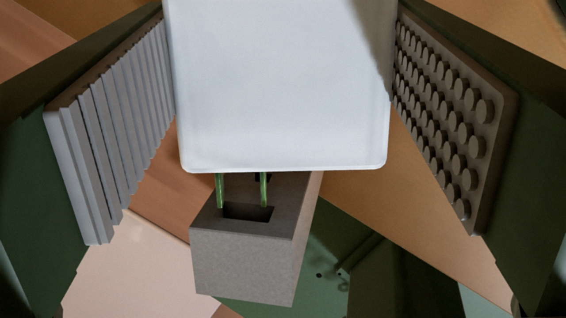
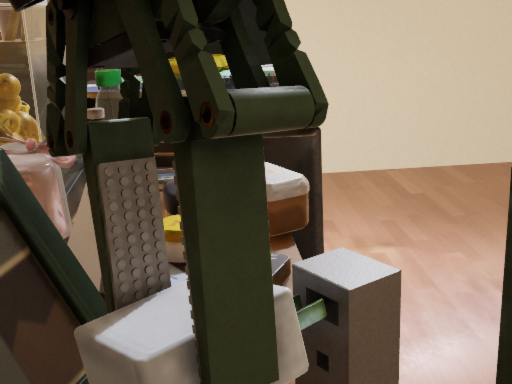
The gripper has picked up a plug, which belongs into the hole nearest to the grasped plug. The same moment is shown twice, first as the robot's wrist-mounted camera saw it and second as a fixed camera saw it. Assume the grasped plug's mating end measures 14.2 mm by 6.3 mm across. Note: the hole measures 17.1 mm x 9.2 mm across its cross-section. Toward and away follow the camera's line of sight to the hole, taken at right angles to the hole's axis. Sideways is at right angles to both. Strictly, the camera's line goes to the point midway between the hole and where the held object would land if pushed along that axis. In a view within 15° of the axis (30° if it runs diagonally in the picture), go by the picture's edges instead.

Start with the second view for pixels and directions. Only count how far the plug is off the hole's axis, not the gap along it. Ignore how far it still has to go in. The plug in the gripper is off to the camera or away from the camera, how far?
To the camera, 1 mm.

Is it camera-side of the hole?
Yes.

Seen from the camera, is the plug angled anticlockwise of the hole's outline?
Yes

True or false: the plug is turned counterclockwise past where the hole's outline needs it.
True

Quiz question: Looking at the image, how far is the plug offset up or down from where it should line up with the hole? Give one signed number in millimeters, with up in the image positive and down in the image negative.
+2 mm

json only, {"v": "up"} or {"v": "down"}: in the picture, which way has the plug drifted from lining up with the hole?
{"v": "up"}

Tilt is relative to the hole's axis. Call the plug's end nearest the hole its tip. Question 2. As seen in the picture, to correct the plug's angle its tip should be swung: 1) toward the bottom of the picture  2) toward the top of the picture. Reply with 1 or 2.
1
